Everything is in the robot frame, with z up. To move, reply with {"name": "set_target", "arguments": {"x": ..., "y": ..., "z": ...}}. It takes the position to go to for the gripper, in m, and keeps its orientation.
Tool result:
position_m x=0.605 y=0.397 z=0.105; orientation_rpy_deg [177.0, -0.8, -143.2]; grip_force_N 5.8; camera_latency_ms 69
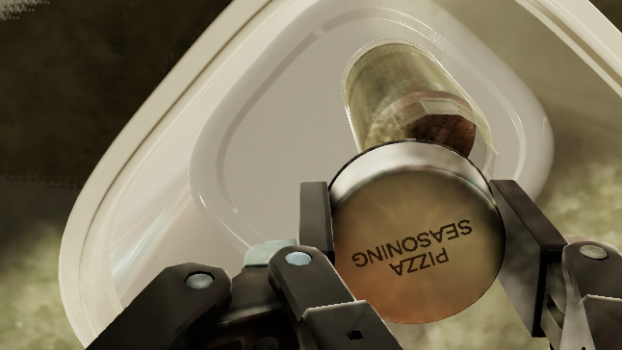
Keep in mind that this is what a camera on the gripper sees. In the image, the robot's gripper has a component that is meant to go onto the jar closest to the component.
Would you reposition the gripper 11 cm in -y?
{"name": "set_target", "arguments": {"x": 0.605, "y": 0.287, "z": 0.105}}
